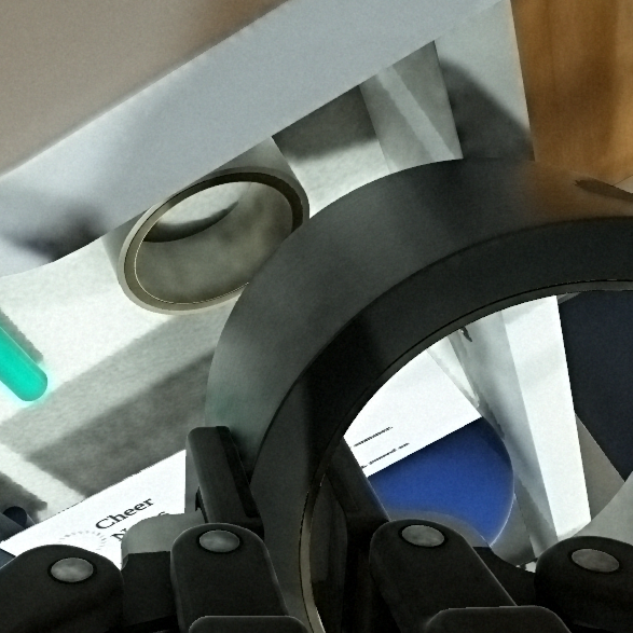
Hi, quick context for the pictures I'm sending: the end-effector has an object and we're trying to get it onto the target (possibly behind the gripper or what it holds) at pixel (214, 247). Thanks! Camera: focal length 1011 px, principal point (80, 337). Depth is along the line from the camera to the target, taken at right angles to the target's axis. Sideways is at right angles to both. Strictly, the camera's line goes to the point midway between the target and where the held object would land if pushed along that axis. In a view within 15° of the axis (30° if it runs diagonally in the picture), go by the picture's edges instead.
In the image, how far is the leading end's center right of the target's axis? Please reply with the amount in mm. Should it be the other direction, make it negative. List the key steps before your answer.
Leading end at (456, 406), target at (214, 247)
Gap along the axis ≈ 63.0 mm
Pushed straight on, it lands at (317, 188)
Its miss has a component of 118.2 px right
Scale that way ≈ 4.4 px/mm
Offset = 118.2 / 4.4 = 26.9 mm
=> 26.9

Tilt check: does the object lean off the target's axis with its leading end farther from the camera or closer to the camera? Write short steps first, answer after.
If it were straight, the object would be seen about 66° from end-on
It's seen about 31° from end-on
Its rear end leans 66 - 31 = 35° closer to the camera, so its leading end points farther from the camera
=> farther
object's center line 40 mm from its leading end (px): (544, 510)
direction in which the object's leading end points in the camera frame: [0.00, -0.34, 0.94]
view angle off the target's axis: 52°
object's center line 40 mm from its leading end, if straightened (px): (575, 594)
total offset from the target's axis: 26.8 mm
